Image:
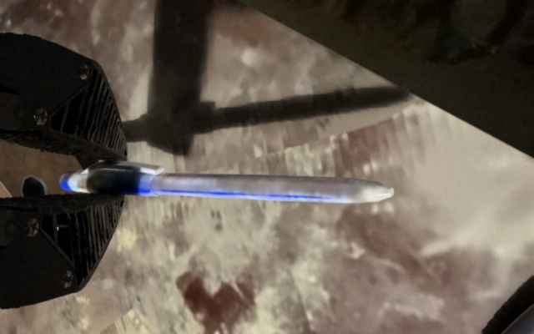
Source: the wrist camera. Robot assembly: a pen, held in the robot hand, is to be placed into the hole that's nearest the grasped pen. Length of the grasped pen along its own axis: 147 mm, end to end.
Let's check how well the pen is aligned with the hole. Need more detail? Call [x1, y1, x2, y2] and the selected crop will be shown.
[0, 90, 150, 240]
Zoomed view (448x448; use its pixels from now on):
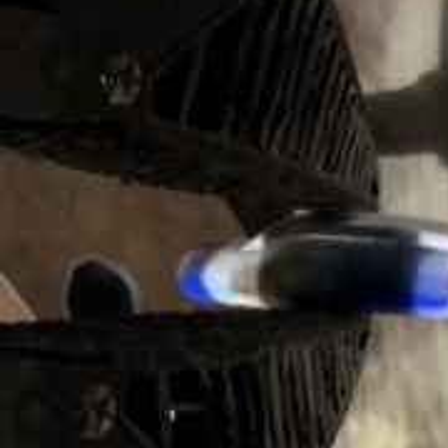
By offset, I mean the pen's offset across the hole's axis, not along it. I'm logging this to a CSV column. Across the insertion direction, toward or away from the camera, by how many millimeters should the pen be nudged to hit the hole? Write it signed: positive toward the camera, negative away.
3
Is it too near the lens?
No
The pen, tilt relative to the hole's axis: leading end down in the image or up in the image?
Up
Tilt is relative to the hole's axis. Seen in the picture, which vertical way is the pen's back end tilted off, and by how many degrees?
Down, 12.6°
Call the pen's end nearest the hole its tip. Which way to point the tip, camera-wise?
Toward the camera.
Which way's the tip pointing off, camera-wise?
Away from the camera.
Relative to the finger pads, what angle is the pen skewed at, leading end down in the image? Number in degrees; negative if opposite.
0.7
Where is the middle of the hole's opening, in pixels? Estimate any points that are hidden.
(102, 298)
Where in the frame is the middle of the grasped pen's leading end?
(200, 269)
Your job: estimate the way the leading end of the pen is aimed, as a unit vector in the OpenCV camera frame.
[-0.79, -0.01, 0.61]
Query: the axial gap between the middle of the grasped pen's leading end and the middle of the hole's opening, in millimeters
19 mm
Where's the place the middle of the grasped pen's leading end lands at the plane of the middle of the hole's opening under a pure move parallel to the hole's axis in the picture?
(120, 300)
